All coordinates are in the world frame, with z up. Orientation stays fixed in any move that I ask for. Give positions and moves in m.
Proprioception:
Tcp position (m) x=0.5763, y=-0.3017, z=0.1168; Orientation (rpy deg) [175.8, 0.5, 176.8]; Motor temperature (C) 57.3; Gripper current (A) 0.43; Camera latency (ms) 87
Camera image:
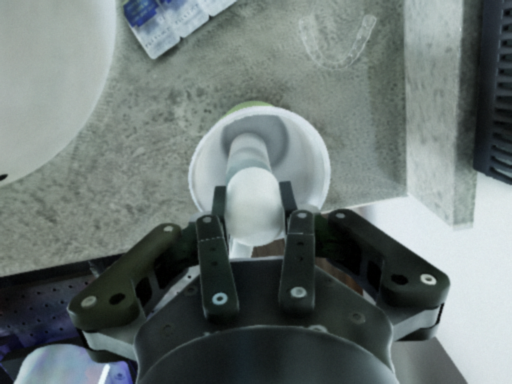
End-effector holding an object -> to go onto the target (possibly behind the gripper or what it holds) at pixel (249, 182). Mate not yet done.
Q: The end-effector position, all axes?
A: x=0.5763, y=-0.3017, z=0.1168
